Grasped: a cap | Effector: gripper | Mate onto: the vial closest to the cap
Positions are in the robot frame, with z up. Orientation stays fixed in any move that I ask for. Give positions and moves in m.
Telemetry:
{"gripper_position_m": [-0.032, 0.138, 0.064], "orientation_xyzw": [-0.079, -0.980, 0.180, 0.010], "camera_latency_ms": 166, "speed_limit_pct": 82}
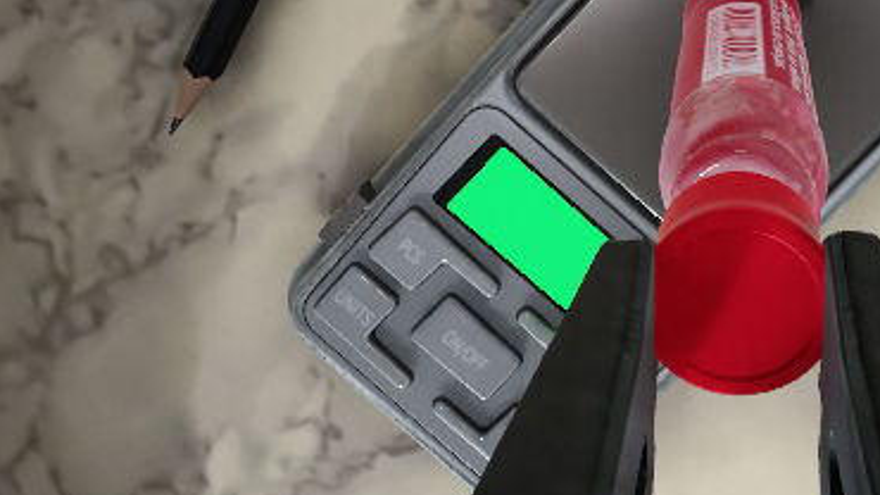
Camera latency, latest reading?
166 ms
